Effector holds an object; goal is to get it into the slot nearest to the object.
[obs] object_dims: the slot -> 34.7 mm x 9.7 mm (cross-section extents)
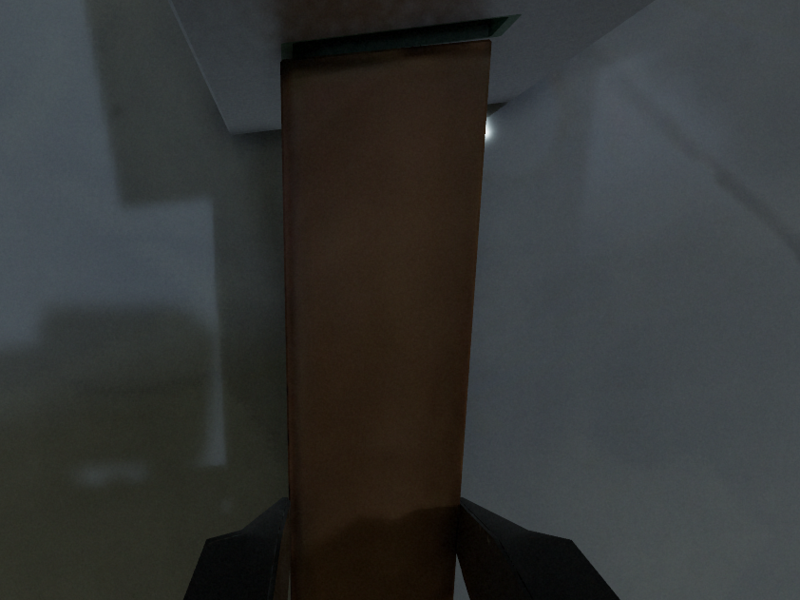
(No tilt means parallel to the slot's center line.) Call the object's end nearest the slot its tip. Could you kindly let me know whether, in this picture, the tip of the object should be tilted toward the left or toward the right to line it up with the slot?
The tip should be tilted toward the left.
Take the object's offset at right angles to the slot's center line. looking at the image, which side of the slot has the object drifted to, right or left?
left
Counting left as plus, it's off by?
2 mm
